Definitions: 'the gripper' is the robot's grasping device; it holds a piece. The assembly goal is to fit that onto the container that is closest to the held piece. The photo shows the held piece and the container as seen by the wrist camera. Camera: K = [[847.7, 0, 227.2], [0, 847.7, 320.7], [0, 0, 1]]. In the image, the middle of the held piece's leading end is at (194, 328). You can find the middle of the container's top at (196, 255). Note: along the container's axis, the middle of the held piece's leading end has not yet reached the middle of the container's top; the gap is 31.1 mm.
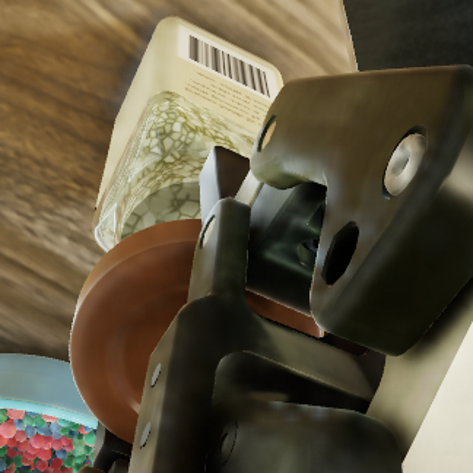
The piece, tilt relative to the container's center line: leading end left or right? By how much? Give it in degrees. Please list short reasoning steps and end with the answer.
Leading end at (194, 328)
10 mm back along its center line: (196, 357)
If it were straight, that would be at (195, 361)
The difference has a component of 1.5 px right
At about 5.65 px/mm, that's 1.5 / 5.65 = 0.3 mm
Its tail end leans asin(0.3 / 10) = 2° that way, so its leading end points left
Answer: left, 2°

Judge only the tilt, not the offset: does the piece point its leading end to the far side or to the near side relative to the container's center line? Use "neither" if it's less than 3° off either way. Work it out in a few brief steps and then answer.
If it were straight, the piece would be seen about 35° from end-on
It's seen about 30° from end-on
Its tail end leans 35 - 30 = 5° to the near side, so its leading end points to the far side
Answer: far side

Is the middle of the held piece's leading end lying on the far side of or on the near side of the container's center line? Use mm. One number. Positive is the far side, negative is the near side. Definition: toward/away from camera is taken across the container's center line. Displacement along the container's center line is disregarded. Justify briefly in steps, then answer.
Leading end at (194, 328), container at (196, 255)
Gap along the axis ≈ 31.1 mm
Pushed straight on, it lands at (194, 247)
Its miss has a component of 8.3 px to the near side
Scale that way ≈ 4.0 px/mm
Offset = 8.3 / 4.0 = 2.1 mm
Answer: -2.1
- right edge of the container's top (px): (281, 255)
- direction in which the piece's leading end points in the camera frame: [-0.06, -0.50, 0.87]
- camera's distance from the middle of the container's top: 18.6 cm
